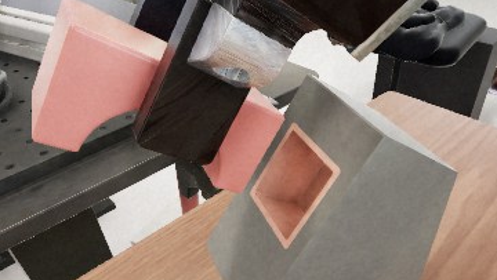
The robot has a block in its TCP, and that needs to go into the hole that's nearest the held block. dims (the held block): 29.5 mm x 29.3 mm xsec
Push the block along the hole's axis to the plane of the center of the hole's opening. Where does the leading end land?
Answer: [300, 156]

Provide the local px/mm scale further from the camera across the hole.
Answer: 1.7

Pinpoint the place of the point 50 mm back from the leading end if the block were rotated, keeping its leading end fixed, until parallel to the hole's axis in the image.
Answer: [90, 79]

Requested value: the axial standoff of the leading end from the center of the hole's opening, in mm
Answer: 25.4 mm

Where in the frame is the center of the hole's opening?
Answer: [289, 183]

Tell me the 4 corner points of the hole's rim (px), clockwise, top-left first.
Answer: [293, 128], [333, 172], [286, 241], [254, 191]

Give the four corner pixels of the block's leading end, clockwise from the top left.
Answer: [250, 81], [287, 118], [241, 195], [213, 151]

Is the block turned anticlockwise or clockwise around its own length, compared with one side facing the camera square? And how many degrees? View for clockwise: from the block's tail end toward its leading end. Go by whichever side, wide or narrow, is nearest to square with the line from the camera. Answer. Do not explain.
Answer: Clockwise, 18°

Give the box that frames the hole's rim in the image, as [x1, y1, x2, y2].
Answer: [254, 128, 333, 241]

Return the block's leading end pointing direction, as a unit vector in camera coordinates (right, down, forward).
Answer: [0.75, 0.20, 0.64]
